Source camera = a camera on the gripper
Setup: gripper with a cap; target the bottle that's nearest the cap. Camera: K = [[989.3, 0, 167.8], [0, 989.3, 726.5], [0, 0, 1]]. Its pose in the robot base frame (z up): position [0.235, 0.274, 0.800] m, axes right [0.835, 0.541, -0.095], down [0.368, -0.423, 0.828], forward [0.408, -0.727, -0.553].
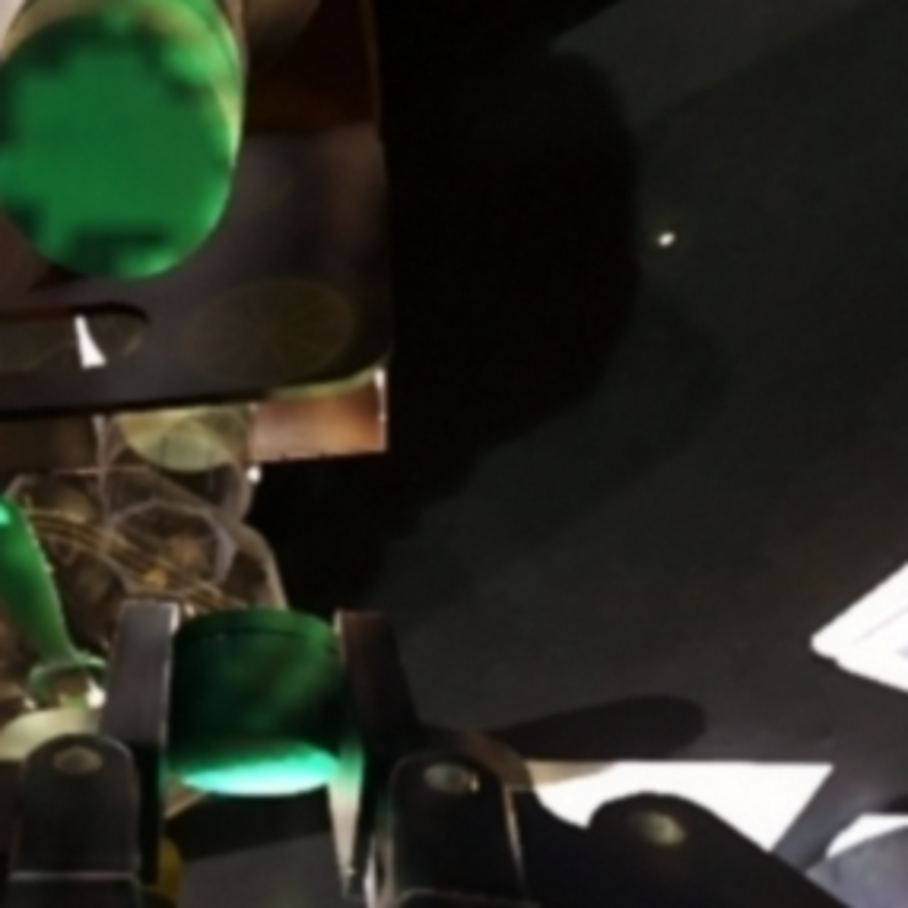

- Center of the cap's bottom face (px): (255,649)
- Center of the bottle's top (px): (165,550)
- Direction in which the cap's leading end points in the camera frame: [0.06, -0.92, 0.38]
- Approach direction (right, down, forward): [0.09, -0.83, 0.55]
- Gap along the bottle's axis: 0.0153 m
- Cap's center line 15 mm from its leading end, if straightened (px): (250,738)
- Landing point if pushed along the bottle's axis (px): (260,569)
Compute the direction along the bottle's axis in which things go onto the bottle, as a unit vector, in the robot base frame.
[0.00, 0.00, -1.00]
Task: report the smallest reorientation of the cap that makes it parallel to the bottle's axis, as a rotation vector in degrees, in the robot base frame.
[-9, -8, 0]
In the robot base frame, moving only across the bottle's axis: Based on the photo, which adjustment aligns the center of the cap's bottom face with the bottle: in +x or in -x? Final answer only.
-x
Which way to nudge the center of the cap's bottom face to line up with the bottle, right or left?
Left
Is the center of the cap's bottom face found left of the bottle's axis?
No
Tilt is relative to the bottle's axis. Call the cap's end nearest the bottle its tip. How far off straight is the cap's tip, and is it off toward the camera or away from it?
11°, toward the camera
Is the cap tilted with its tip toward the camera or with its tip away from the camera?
It's tilted 11° with its tip toward the camera.
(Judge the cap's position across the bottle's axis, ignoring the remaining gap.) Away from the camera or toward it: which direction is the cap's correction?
Toward the camera.
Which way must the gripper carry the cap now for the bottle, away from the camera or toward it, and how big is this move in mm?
Toward the camera, 2.2 mm.
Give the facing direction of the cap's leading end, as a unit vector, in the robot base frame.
[-0.14, 0.15, -0.98]
